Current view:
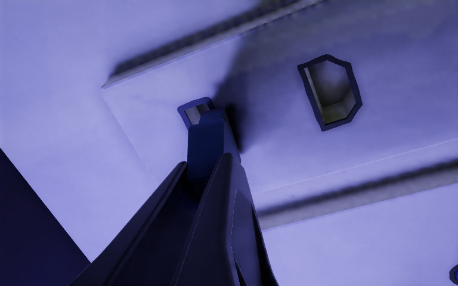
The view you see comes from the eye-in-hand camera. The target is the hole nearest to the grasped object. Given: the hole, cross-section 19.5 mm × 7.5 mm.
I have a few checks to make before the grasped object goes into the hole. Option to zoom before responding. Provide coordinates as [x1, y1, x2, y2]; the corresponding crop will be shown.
[180, 40, 320, 180]
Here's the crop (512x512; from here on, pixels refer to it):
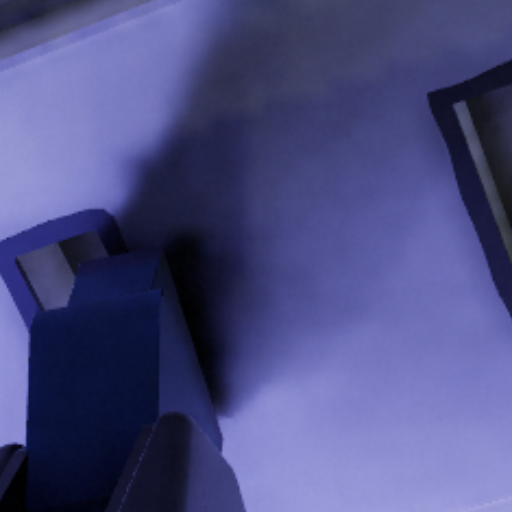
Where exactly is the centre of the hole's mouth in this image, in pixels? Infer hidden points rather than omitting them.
(104, 343)
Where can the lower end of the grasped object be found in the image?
(153, 353)
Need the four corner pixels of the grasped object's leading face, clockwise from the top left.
(79, 262), (162, 245), (223, 440), (146, 453)
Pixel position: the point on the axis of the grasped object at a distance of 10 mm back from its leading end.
(138, 425)
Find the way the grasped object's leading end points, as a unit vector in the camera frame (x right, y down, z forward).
[0.10, -0.54, 0.84]
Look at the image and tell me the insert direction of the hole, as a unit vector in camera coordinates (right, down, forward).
[0.11, -0.52, 0.85]
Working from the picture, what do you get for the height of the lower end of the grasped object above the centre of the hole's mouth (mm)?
2.2
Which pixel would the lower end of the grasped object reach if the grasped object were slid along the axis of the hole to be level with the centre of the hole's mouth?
(157, 339)
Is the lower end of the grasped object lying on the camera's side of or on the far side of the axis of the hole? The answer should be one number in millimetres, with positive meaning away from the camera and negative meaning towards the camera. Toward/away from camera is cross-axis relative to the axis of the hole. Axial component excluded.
-1.7
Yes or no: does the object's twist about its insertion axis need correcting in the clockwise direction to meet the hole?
No
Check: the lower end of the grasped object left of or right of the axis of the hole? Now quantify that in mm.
4.0 mm right
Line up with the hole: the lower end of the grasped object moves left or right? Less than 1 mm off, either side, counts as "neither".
Left
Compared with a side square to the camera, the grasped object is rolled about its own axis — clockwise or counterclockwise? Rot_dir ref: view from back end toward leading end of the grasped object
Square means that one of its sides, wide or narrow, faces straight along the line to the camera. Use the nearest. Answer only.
Counterclockwise
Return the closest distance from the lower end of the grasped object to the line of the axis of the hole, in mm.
4.3
